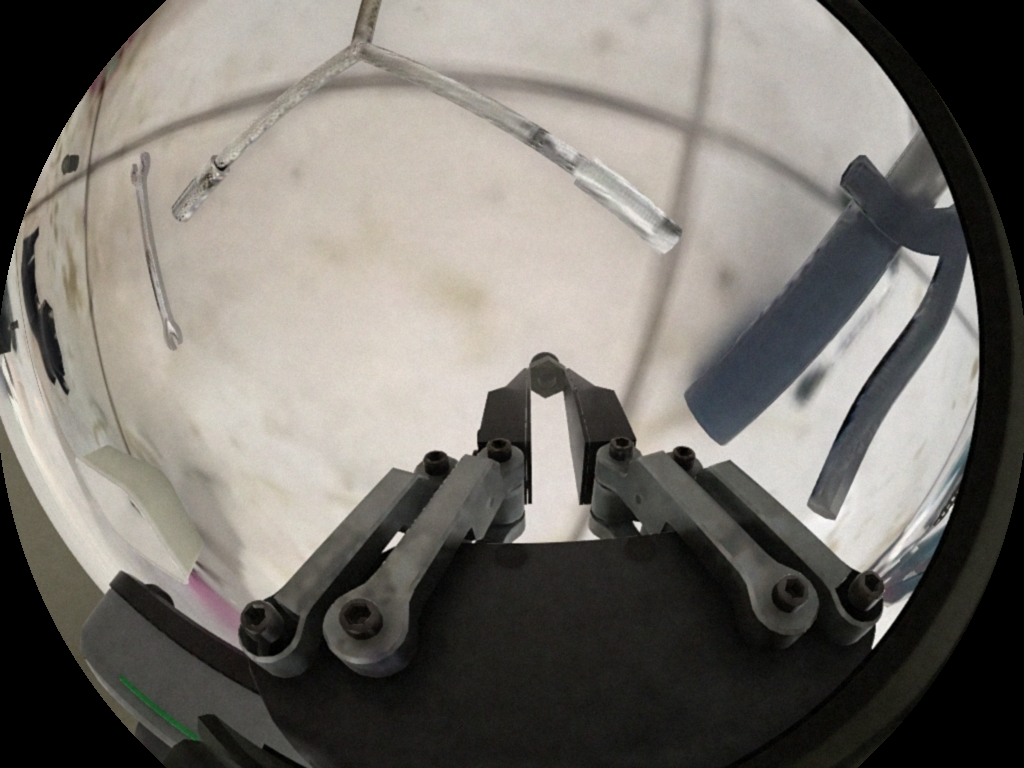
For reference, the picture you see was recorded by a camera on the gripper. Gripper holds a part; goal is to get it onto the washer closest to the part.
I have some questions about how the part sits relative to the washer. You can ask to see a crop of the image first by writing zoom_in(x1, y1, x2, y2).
zoom_in(490, 320, 590, 420)
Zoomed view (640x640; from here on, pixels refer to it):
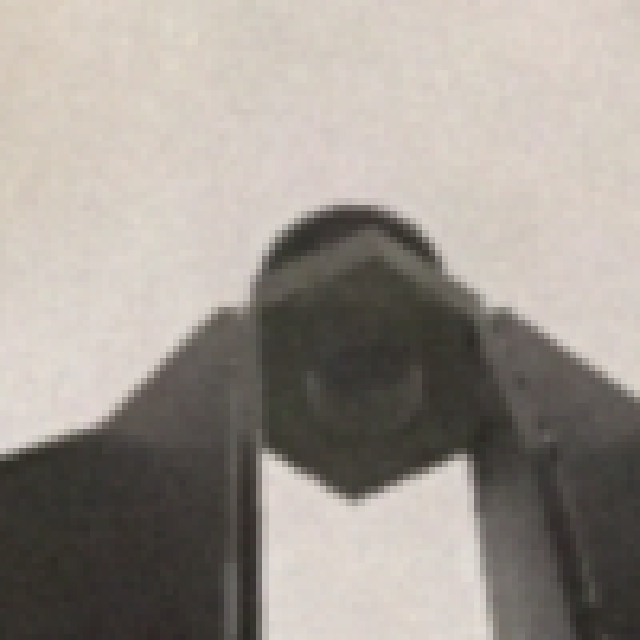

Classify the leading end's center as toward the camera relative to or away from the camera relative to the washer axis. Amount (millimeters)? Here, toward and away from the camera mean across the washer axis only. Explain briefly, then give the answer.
Leading end at [360, 344], washer at [352, 311]
Gap along the axis ≈ 9.5 mm
Pushed straight on, it lands at [354, 289]
Its miss has a component of 21.8 px toward the camera
Scale that way ≈ 14.31 px/mm
Offset = 21.8 / 14.31 = 1.5 mm
Answer: Toward, 1.5 mm

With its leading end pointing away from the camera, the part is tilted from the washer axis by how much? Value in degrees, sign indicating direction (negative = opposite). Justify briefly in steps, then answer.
Leading end at [360, 344]
10 mm back along its center line: [368, 414]
If it were straight, that would be at [366, 410]
The difference has a component of 4.3 px away from the camera
At about 15.99 px/mm, that's 4.3 / 15.99 = 0.3 mm
Its tail end leans asin(0.3 / 10) = 2° that way, so its leading end points toward the camera
Answer: -2
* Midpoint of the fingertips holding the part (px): [360, 343]
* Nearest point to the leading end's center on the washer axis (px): [358, 367]
